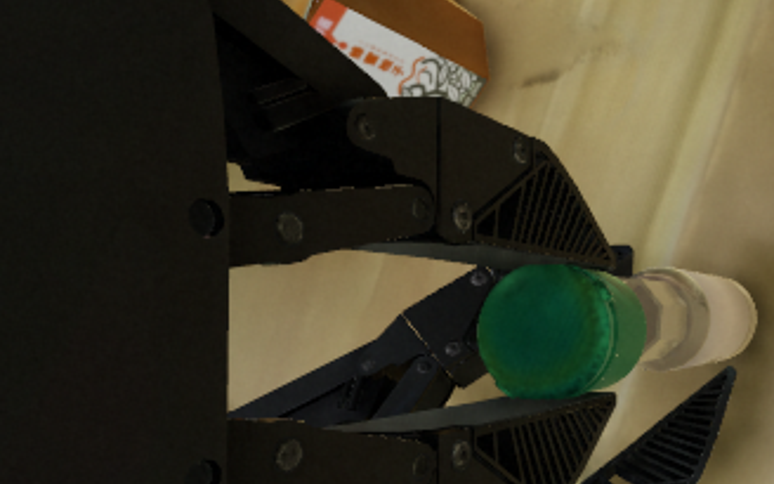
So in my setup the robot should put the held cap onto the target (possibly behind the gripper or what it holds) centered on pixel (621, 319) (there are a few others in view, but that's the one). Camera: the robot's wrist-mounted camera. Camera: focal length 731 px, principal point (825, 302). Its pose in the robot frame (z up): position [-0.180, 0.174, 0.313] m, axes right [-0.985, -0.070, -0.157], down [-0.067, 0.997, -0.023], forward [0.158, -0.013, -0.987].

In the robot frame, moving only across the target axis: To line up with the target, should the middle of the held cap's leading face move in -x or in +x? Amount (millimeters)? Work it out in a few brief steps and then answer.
Move down in the image ≈ -3.1 mm, along [-0.09, 1.00, 0.00]
Move away from the camera ≈ 2.4 mm, along [1.00, 0.09, 0.00]
x: -3.1 × -0.09 + 2.4 × 1.0 = 2.7 mm
Final answer: +x, 2.7 mm
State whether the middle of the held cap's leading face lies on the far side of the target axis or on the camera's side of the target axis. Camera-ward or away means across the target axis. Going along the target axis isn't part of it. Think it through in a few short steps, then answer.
Leading end at (589, 330), target at (621, 319)
Gap along the axis ≈ 25.5 mm
Pushed straight on, it lands at (628, 329)
Its miss has a component of 7.4 px towards the camera
Scale that way ≈ 3.03 px/mm
Offset = 7.4 / 3.03 = 2.4 mm
Final answer: camera's side
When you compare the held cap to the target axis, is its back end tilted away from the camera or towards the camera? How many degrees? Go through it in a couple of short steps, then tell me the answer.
Leading end at (589, 330)
20 mm back along its center line: (553, 331)
If it were straight, that would be at (551, 331)
The difference has a component of 1.9 px towards the camera
At about 3.72 px/mm, that's 1.9 / 3.72 = 0.5 mm
Its back end leans asin(0.5 / 20) = 1° that way, so its leading end points away from the camera
Final answer: towards, 1 degree
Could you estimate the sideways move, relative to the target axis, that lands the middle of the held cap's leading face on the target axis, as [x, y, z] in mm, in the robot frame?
[2.7, -2.9, 0.0]
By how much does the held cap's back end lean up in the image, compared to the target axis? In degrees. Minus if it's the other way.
0
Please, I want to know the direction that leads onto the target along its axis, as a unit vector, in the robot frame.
[0.00, 0.00, -1.00]
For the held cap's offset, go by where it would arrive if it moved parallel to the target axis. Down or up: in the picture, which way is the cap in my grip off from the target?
down
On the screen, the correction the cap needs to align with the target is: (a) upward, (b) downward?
(a) upward
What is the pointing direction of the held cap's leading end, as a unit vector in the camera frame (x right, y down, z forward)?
[0.13, 0.02, 0.99]
